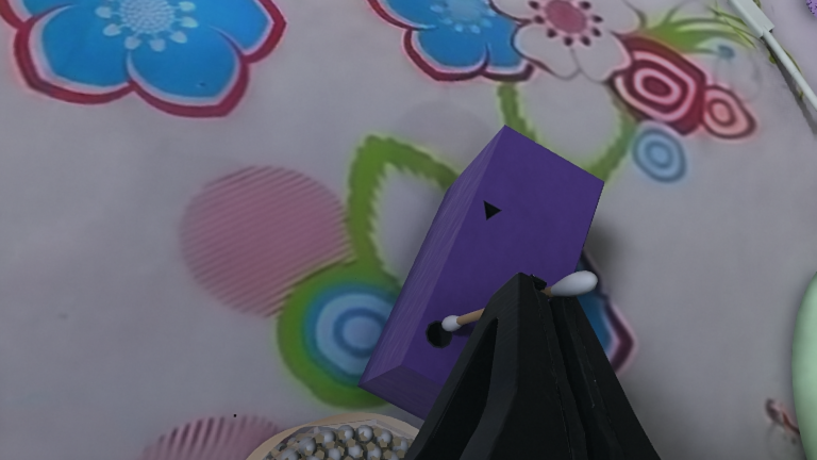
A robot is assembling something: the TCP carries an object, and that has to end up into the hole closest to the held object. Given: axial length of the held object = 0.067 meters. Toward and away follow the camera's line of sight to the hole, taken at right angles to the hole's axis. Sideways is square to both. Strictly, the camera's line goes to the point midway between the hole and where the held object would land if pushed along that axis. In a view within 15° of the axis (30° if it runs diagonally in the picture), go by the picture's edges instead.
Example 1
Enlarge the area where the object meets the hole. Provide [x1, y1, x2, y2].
[410, 260, 520, 370]
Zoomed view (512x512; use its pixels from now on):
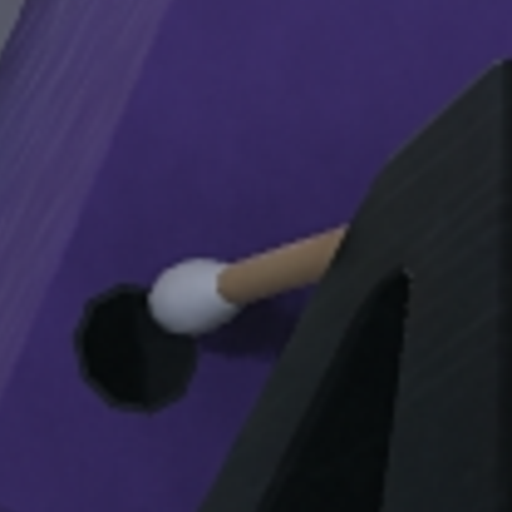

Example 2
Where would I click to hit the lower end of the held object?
[168, 305]

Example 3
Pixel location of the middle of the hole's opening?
[136, 348]

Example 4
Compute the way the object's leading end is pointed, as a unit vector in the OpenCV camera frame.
[-0.32, 0.25, 0.91]

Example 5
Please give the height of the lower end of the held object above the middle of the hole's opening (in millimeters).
2

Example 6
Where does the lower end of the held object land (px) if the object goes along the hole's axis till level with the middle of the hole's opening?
[154, 313]

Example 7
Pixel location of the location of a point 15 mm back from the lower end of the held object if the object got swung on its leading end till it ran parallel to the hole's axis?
[265, 250]

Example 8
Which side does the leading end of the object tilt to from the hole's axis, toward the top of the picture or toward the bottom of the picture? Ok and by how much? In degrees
5° up

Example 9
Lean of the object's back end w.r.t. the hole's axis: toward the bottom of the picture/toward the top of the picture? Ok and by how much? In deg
5° down

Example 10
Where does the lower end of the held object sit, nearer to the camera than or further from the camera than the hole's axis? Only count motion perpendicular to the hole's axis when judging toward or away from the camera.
Further

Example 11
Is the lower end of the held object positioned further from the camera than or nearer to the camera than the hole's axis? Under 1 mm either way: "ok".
Further

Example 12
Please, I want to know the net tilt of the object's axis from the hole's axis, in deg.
5
